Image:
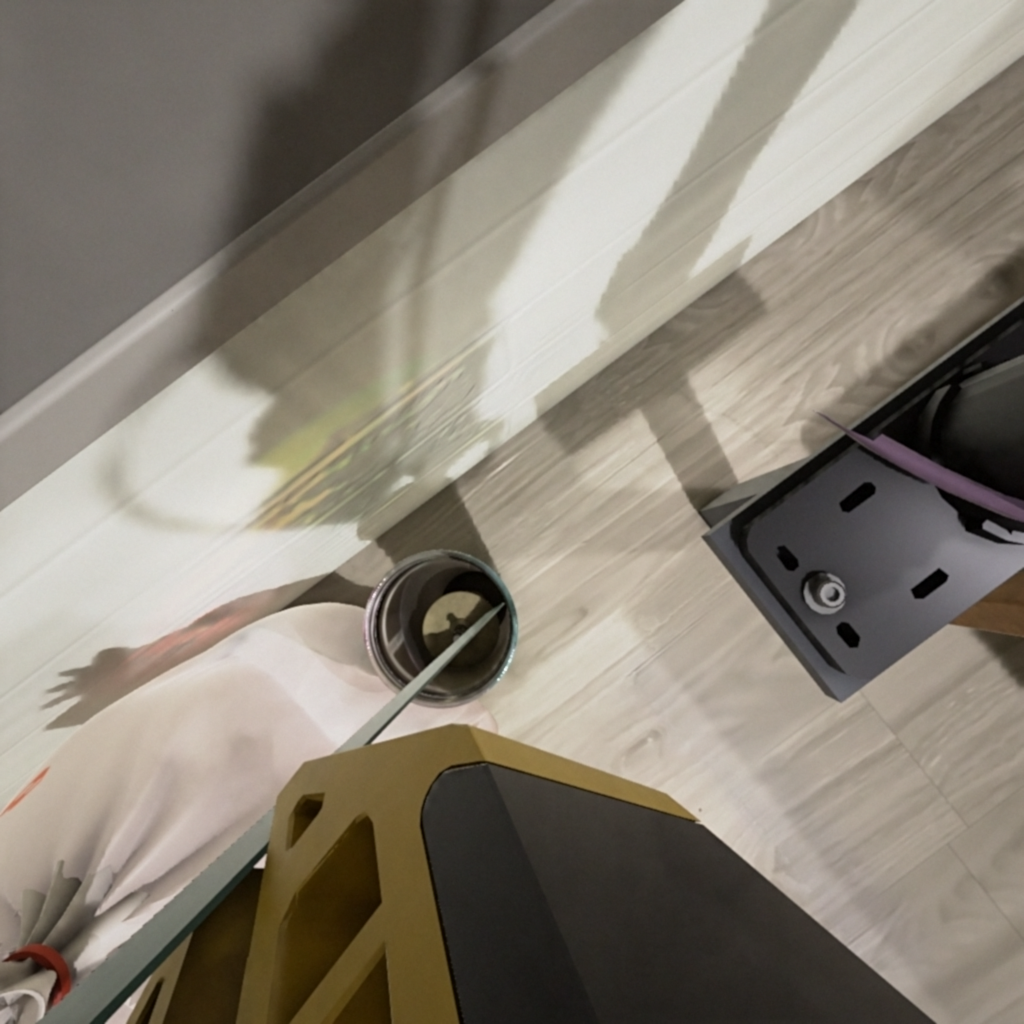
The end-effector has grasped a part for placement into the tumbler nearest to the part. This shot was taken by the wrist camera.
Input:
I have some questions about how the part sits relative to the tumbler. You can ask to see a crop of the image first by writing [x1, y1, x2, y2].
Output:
[230, 380, 750, 900]
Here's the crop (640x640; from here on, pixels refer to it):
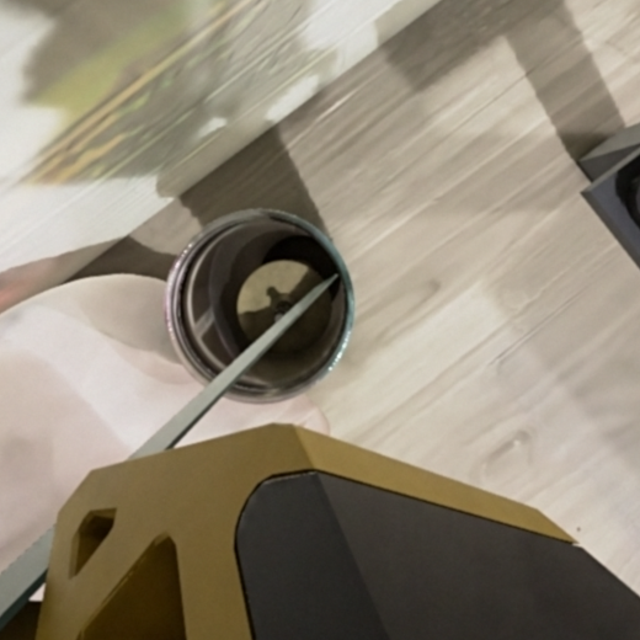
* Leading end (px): [328, 280]
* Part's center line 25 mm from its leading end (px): [322, 285]
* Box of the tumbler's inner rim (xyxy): [168, 214, 349, 399]
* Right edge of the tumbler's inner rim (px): [349, 306]
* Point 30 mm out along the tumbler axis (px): [244, 314]
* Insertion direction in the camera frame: [0.06, 0.08, 0.99]
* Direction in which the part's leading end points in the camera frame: [0.07, 0.08, 0.99]

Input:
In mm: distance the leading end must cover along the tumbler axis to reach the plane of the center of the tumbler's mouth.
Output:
Can't tell exactly when looking along the axis: about 0 to 20 mm. A side view would settle it.
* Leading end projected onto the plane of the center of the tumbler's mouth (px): [328, 279]

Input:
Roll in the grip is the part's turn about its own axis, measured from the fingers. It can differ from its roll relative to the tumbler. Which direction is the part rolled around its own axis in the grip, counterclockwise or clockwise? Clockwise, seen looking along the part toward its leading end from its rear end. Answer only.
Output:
Clockwise

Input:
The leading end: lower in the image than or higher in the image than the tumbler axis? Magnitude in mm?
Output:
Higher, 13 mm

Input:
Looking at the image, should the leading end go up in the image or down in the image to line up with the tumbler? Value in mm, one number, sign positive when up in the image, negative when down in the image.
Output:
-13

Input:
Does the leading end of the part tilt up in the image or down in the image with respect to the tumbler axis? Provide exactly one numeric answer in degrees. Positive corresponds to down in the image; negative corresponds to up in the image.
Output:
-0.3

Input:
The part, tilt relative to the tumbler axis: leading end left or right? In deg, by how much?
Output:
Right, 0.5 deg
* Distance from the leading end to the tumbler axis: 37 mm
